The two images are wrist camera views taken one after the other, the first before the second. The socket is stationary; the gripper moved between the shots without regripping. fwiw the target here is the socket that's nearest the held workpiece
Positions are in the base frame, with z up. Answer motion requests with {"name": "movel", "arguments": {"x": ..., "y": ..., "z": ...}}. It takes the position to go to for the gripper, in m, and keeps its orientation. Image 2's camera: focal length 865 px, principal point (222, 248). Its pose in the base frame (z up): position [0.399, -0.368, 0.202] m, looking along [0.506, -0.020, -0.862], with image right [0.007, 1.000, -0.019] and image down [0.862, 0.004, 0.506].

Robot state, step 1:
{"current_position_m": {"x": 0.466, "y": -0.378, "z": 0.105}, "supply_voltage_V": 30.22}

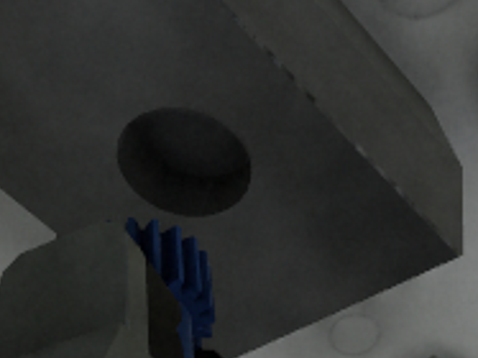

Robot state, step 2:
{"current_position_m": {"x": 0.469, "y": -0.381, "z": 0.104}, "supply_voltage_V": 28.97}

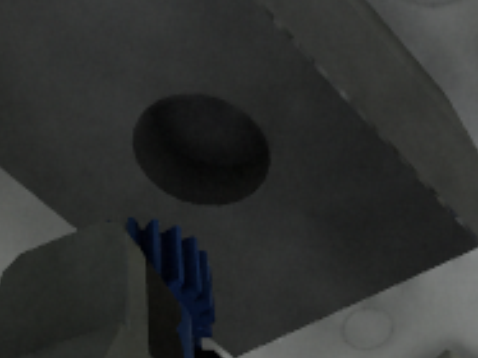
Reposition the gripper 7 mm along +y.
{"name": "movel", "arguments": {"x": 0.469, "y": -0.374, "z": 0.104}}
